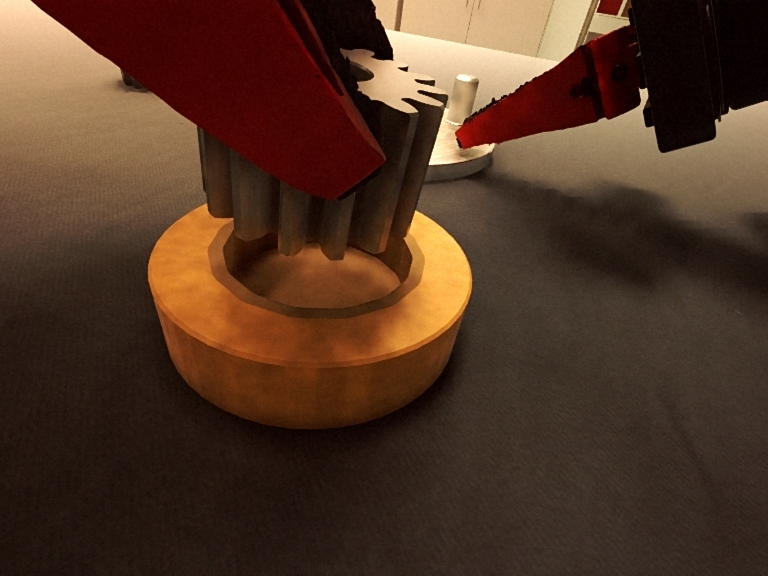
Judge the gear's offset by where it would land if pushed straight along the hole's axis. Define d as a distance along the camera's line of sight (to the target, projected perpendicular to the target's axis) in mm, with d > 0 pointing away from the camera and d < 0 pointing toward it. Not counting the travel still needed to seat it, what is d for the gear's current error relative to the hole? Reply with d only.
-2.9
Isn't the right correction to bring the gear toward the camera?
No
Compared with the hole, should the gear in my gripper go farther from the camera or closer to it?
It should go farther from the camera.
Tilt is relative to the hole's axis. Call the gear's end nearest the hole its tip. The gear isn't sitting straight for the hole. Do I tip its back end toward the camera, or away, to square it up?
Away
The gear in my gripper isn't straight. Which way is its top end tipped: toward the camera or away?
Toward the camera.
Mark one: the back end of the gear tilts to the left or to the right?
right
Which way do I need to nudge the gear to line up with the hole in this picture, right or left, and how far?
Right, 1.9 mm
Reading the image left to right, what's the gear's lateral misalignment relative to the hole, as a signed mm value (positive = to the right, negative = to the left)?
-1.9 mm
